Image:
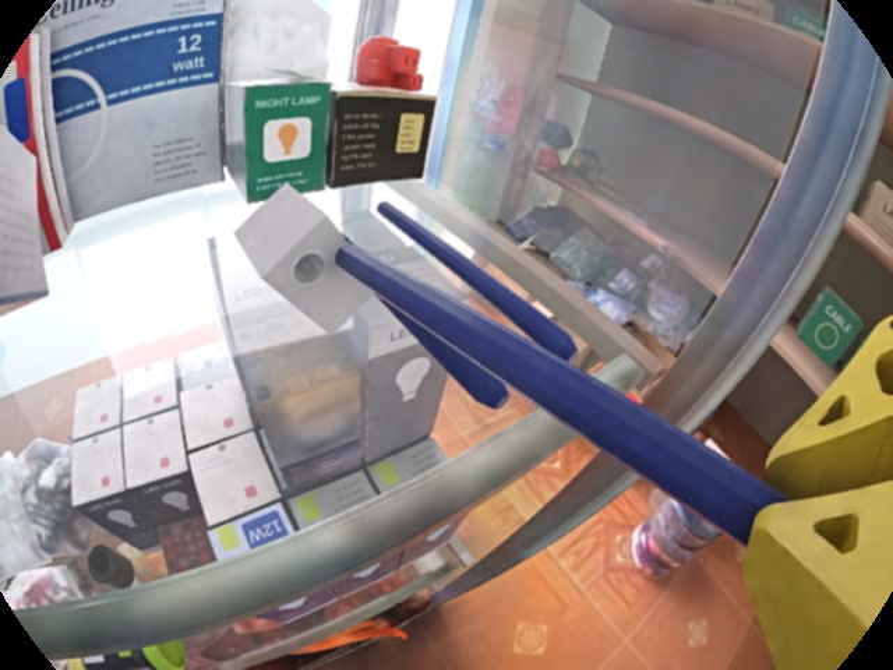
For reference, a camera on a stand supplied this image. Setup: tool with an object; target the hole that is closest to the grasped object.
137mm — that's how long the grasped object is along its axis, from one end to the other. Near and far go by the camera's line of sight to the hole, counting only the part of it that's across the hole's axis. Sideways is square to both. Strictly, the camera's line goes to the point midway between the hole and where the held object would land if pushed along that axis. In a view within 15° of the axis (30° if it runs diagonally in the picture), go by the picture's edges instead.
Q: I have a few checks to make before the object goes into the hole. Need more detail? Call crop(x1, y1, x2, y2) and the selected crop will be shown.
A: crop(260, 180, 440, 360)
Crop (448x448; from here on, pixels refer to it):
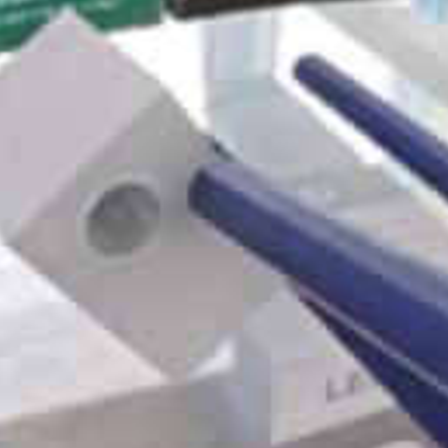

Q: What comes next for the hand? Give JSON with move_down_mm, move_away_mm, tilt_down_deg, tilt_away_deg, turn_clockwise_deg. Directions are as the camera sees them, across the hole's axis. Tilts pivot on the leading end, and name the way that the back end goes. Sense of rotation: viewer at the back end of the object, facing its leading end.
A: {"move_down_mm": 9.8, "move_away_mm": -5.3, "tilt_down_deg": 6, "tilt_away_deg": 7, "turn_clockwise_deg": 0}
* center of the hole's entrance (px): (124, 220)
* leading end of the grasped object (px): (217, 190)
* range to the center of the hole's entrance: 10.1 cm
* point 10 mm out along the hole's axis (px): (163, 264)
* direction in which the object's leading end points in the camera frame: [-0.69, -0.46, 0.56]
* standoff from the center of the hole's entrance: 2.0 mm
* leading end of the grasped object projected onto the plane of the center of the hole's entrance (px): (209, 183)
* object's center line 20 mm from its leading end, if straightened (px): (315, 279)
